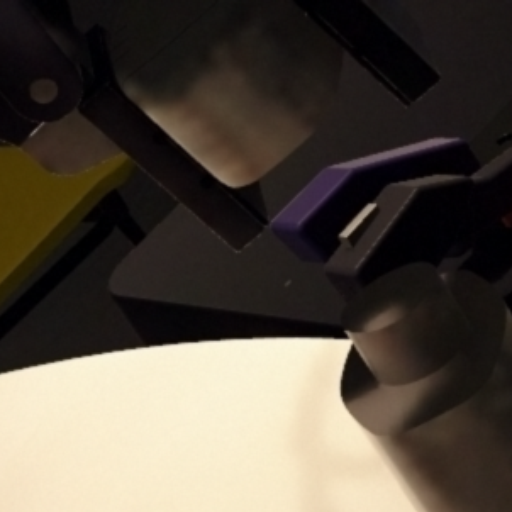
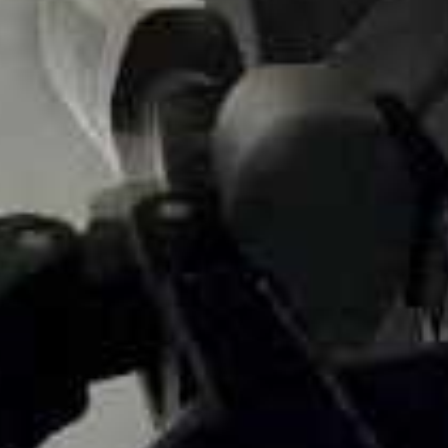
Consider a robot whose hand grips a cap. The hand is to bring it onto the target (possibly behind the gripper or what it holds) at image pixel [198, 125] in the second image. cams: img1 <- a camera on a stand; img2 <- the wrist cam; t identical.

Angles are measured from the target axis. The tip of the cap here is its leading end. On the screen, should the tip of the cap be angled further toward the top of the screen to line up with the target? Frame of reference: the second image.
No

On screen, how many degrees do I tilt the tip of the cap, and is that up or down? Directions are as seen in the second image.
7.5°, down

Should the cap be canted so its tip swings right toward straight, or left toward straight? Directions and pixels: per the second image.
Left

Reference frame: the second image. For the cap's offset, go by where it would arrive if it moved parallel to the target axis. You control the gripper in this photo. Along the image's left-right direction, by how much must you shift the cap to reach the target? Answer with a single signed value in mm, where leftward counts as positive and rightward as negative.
+2.2 mm

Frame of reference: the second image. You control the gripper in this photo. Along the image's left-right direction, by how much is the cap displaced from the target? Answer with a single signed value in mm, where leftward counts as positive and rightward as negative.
-2.2 mm

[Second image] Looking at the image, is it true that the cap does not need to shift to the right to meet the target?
Yes
